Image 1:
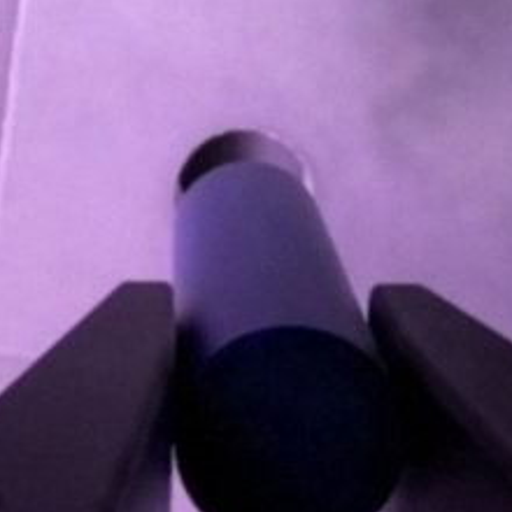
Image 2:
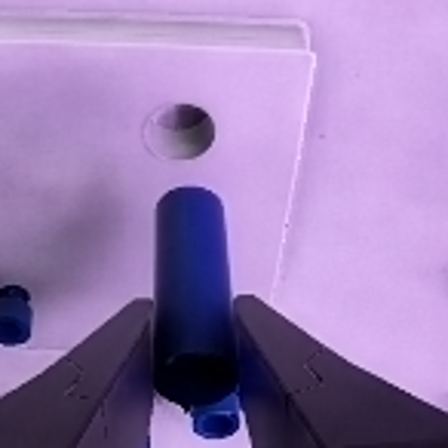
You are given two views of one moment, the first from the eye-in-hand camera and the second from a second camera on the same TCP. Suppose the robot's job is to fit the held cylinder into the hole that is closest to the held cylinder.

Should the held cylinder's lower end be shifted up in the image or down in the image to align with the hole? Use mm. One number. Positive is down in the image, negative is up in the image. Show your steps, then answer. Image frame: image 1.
Leading end at [247, 235], hole at [244, 197]
Gap along the axis ≈ 27.1 mm
Pushed straight in, it lands at [239, 173]
Its miss has a component of 23.7 px up in the image
Scale that way ≈ 7.95 px/mm
Offset = 23.7 / 7.95 = 3.0 mm
=> +3.0
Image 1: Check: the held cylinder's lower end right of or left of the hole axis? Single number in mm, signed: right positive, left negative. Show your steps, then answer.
Leading end at [247, 235], hole at [244, 197]
Gap along the axis ≈ 27.1 mm
Pushed straight in, it lands at [239, 173]
Its miss has a component of 4.3 px left
Scale that way ≈ 8.06 px/mm
Offset = 4.3 / 8.06 = 0.5 mm
=> -0.5
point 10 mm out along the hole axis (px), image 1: [246, 218]
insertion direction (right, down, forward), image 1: [0.02, -0.06, 1.00]
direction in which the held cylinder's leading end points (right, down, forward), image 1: [0.00, -0.06, 1.00]
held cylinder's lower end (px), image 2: [189, 212]
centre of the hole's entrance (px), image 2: [180, 133]
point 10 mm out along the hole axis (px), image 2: [182, 156]
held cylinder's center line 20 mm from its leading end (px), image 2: [192, 273]
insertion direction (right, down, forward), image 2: [0.02, -0.55, 0.84]
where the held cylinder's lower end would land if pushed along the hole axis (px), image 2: [183, 143]
